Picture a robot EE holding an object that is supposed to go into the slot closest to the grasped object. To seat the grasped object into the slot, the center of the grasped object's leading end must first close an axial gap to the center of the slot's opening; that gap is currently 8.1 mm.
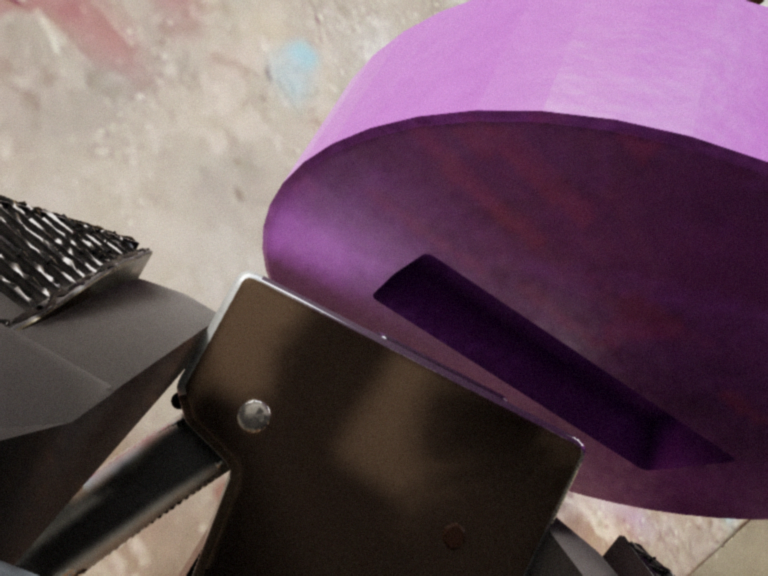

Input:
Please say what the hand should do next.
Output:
Swing the object's back end 4 deg right and 17 deg toward the camera, pivoting on its leading end. Twist it 6 deg clockwise, as seen from its back end. Shift the object 29.0 mm right and 4.2 mm away from the camera. Then push it straight in.
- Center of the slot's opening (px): [550, 376]
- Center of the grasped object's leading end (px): [413, 352]
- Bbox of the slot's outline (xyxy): [368, 250, 739, 471]
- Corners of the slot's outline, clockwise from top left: [368, 295], [424, 250], [739, 461], [644, 471]
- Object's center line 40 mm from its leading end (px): [329, 531]
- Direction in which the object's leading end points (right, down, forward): [0.43, -0.88, 0.21]
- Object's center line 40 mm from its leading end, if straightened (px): [335, 535]
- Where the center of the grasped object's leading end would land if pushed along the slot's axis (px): [426, 321]
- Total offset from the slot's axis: 29.3 mm
